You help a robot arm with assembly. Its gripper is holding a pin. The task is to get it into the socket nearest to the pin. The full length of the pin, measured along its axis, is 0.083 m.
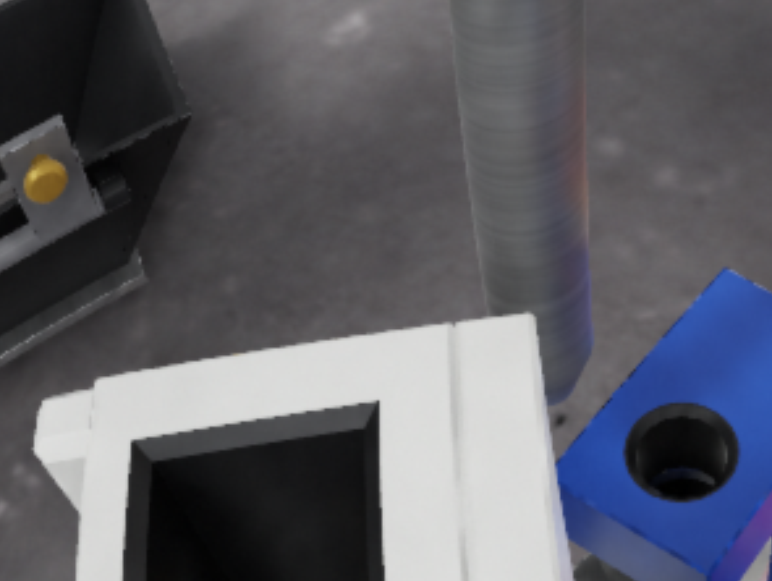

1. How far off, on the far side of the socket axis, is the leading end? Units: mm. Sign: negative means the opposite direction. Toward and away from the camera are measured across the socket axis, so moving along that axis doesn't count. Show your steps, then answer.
Leading end at x=547, y=383, socket at x=681, y=451
Gap along the axis ≈ 11.6 mm
Pushed straight in, it lands at x=560, y=468
Its miss has a component of 6.1 px towards the camera
Scale that way ≈ 10.76 px/mm
Offset = 6.1 / 10.76 = 0.6 mm
Final answer: -0.6
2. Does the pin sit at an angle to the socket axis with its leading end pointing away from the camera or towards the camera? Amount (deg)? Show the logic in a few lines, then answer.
If it were straight, the pin would be seen about 35° from end-on
It's seen about 34° from end-on
Its upper end leans 35 - 34 = 1° towards the camera, so its leading end points away from the camera
Final answer: 1° away
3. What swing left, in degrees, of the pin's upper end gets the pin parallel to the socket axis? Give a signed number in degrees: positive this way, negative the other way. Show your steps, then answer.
Leading end at x=547, y=383
30 mm back along its center line: x=520, y=66
If it were straight, that would be at x=514, y=61
The difference has a component of 6.4 px right
At about 18.59 px/mm, that's 6.4 / 18.59 = 0.3 mm
Its upper end leans asin(0.3 / 30) = 1° that way, so its leading end points left
Final answer: 1
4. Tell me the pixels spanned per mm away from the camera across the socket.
10.7
